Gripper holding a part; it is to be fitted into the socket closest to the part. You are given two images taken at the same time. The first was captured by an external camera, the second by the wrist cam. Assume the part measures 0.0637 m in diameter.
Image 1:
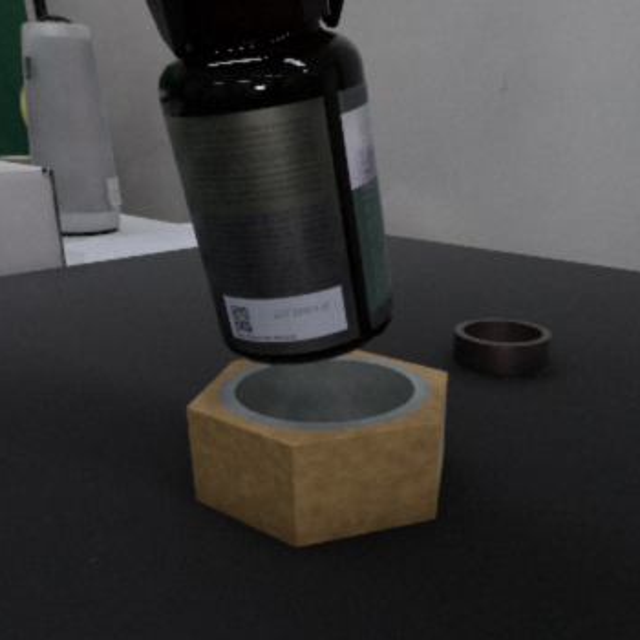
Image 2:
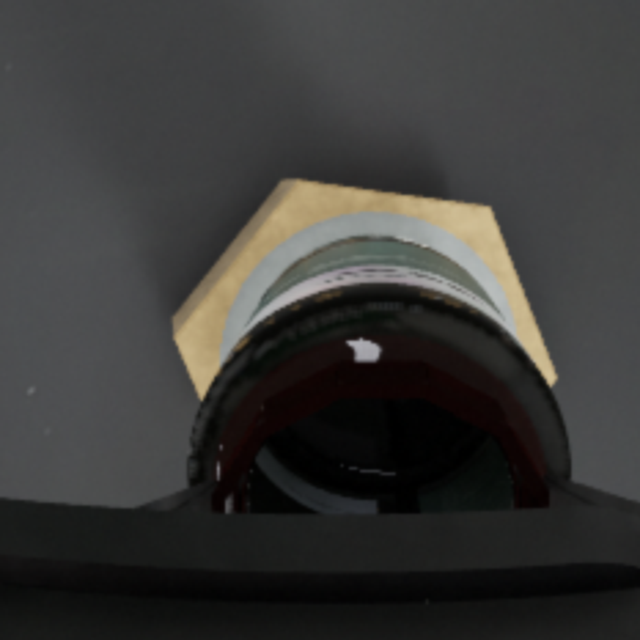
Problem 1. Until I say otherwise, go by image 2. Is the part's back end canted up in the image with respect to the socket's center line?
no

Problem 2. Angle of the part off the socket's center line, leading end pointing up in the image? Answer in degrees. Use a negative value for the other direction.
4

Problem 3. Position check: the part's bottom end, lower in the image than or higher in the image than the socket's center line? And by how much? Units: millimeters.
higher, 3.6 mm

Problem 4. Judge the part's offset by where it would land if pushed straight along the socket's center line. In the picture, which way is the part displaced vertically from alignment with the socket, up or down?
Up
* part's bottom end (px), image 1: [310, 330]
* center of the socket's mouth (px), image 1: [325, 387]
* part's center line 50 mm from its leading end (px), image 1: [283, 193]
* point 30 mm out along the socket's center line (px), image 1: [323, 310]
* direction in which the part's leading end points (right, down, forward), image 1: [0.14, 0.83, 0.54]
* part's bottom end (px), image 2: [376, 363]
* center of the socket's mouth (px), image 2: [373, 362]
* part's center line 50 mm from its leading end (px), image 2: [377, 420]
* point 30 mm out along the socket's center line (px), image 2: [398, 382]
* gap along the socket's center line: 22.2 mm
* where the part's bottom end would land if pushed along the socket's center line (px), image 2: [359, 349]
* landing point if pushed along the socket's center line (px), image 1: [312, 386]

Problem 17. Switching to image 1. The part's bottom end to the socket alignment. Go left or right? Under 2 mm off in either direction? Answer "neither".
right

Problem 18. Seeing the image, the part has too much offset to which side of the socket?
The left
